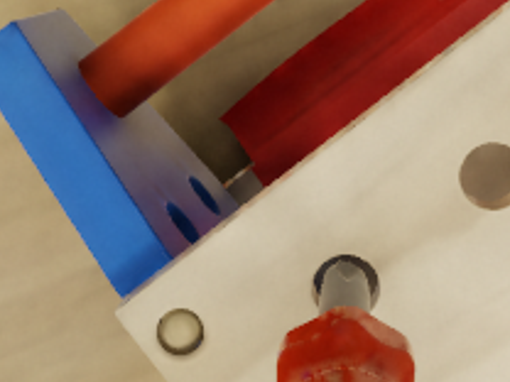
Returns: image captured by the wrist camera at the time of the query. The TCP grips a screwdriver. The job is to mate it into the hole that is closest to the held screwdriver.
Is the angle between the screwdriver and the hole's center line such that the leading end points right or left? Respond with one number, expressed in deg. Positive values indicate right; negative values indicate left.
0
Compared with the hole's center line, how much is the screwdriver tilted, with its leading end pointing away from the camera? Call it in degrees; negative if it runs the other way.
-5
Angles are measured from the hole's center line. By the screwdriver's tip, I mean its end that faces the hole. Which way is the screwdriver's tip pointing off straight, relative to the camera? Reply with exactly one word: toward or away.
toward
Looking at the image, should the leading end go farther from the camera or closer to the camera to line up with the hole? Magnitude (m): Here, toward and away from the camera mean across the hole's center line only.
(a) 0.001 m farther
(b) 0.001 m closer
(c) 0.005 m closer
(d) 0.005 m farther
d
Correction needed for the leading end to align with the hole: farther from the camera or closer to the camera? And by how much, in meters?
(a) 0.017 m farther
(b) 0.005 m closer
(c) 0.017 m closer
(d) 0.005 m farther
d
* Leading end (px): [344, 269]
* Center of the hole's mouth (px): [346, 288]
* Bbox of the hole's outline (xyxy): [312, 255, 379, 321]
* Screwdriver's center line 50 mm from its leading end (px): [344, 367]
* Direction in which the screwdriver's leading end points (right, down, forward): [-0.01, -0.13, 0.99]
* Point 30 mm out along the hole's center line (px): [347, 330]
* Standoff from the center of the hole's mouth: 0.002 m
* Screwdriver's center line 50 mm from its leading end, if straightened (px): [346, 343]
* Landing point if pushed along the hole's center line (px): [344, 266]
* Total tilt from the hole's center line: 5°
